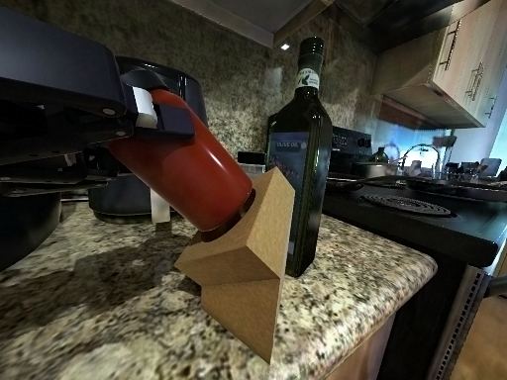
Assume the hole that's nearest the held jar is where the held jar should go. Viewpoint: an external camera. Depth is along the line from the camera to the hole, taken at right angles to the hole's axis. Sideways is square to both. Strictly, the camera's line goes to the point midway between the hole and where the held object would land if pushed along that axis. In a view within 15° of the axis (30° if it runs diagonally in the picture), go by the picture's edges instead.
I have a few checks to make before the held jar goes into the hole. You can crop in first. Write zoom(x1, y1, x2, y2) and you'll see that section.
zoom(150, 100, 330, 280)
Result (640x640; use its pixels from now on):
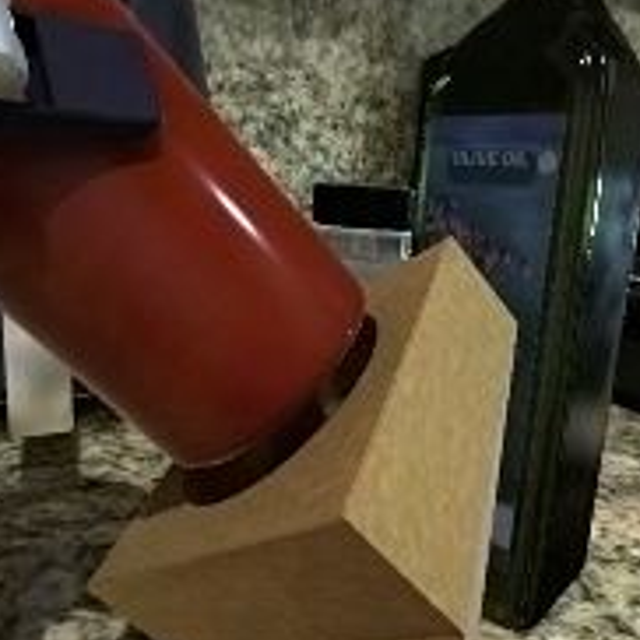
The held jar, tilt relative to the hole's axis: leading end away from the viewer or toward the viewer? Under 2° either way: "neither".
neither
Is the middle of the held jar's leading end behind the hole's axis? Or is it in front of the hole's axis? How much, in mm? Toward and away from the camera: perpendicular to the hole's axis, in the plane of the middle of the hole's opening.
Can't tell exactly from this view: probably between 4 mm in front and 9 mm behind. A closer look or another angle would help.
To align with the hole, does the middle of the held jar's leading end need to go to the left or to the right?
Left
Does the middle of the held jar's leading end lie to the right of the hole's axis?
Yes
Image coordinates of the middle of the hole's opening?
(278, 400)
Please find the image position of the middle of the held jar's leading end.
(275, 374)
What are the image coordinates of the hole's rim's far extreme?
(255, 375)
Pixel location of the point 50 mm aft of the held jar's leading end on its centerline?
(148, 245)
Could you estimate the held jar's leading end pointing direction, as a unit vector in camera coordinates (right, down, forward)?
[0.61, 0.71, 0.34]
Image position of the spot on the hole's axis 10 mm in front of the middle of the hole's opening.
(255, 376)
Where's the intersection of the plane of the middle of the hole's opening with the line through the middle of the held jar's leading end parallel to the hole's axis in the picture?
(288, 388)
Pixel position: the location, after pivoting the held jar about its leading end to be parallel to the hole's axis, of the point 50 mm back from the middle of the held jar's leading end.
(149, 244)
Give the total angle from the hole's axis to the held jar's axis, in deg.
1°
